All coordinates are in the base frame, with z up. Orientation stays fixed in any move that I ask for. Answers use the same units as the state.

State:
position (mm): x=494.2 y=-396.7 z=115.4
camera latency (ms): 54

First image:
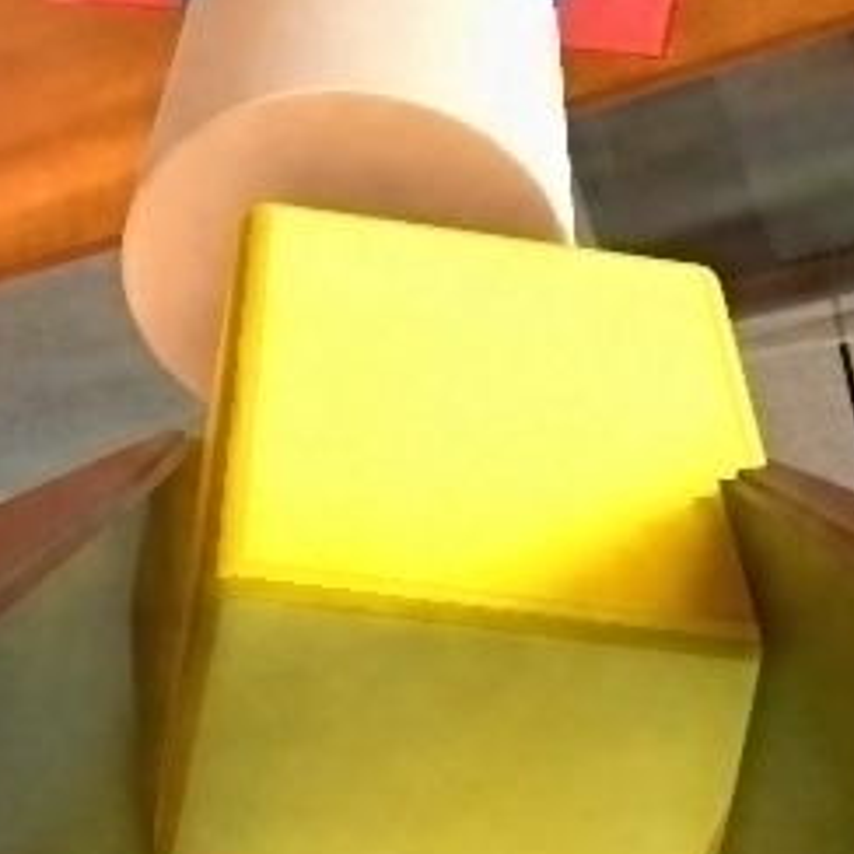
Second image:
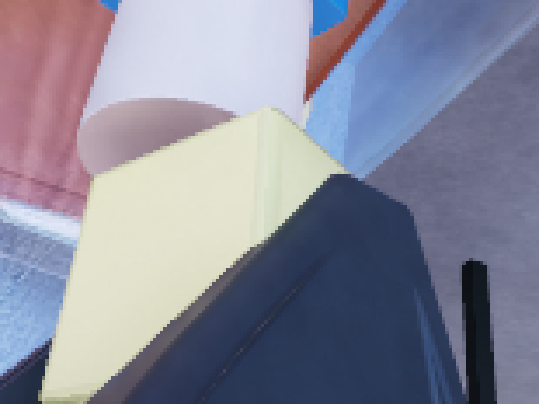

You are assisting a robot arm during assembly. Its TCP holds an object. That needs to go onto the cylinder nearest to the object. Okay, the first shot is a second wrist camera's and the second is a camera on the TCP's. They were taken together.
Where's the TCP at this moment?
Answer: x=494.2 y=-396.7 z=115.4
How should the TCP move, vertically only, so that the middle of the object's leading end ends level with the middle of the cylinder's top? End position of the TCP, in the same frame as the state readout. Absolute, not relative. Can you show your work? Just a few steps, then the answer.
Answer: Now at x=494.2 y=-396.7 z=115.4
Move by x=0.0 y=0.0 z=-3.4
x: 494.2 + 0.0 = 494.2
y: -396.7 + 0.0 = -396.7
z: 115.4 - 3.4 = 112.0
=> x=494.2 y=-396.7 z=112.0
